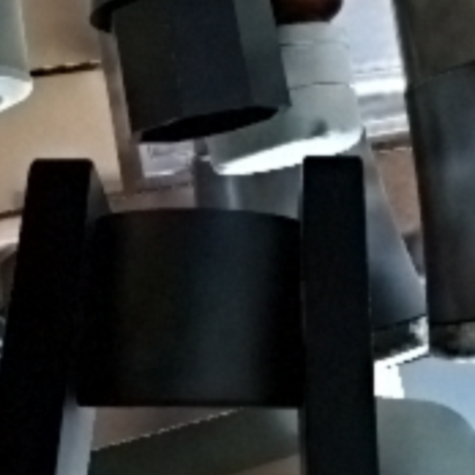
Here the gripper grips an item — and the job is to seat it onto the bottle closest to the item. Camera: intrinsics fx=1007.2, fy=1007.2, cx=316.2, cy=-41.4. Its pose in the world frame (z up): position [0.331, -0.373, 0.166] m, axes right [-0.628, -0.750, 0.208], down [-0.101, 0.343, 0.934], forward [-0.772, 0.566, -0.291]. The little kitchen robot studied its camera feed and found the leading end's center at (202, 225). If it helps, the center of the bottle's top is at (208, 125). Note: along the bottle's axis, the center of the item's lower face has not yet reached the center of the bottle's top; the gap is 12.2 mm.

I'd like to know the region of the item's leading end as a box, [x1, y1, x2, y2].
[94, 207, 308, 240]
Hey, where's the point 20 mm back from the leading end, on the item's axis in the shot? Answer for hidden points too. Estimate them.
(193, 404)
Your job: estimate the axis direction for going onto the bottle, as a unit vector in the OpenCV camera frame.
[-0.21, -0.93, 0.29]
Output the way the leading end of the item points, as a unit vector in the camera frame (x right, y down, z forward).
[0.01, -0.92, 0.40]
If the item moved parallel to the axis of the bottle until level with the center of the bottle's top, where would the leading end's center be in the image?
(185, 127)
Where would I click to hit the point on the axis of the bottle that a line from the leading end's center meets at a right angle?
(226, 221)
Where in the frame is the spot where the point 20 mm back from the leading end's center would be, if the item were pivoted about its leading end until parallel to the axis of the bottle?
(232, 399)
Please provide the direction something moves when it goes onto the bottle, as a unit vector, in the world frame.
[0.00, 0.00, -1.00]
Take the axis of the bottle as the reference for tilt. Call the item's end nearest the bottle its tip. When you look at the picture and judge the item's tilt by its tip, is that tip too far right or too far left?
The tip is too far right.
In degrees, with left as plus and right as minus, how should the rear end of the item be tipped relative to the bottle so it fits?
-12.7°
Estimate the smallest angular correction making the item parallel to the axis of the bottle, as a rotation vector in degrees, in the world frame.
[5, -13, 0]
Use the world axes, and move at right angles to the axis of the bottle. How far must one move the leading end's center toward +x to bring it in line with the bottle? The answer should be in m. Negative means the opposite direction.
-0.0034
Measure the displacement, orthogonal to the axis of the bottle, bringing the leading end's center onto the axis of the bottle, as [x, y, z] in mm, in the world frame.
[-3.4, -0.8, 0.0]
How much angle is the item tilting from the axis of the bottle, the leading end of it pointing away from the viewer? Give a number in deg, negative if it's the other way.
+5.2
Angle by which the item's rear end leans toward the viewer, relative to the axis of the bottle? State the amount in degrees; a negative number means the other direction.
+5.2
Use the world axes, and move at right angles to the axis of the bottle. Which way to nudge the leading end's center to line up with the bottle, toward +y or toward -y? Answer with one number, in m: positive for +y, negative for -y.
-0.0008
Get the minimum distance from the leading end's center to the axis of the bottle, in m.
0.0034 m
